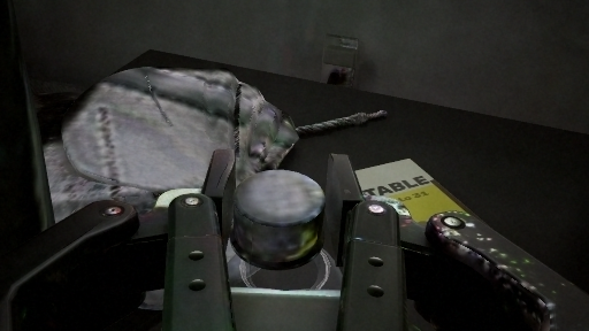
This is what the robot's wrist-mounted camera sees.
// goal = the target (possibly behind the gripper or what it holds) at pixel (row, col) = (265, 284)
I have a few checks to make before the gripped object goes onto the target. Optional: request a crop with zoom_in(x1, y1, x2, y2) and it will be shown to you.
zoom_in(150, 91, 390, 331)
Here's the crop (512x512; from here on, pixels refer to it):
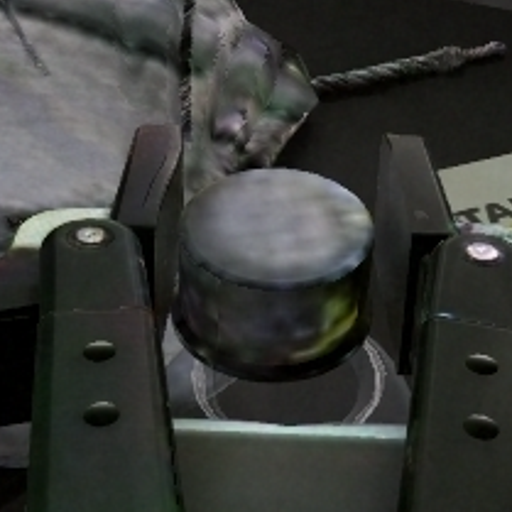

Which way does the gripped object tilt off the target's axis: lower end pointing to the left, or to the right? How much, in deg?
0 degrees

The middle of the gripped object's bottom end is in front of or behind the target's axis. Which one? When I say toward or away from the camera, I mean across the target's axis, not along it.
In front

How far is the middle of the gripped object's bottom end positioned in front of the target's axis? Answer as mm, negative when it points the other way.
+6

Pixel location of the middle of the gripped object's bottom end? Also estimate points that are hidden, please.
[271, 310]

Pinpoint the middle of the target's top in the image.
[287, 373]

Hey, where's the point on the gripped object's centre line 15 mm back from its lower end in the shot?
[275, 237]

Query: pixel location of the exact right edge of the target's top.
[393, 379]

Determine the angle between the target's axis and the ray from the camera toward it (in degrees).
45 degrees

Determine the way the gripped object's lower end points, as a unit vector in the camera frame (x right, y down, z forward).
[-0.06, 0.82, 0.56]

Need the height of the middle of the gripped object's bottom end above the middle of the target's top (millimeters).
20 mm

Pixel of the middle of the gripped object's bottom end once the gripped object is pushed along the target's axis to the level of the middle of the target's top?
[266, 398]
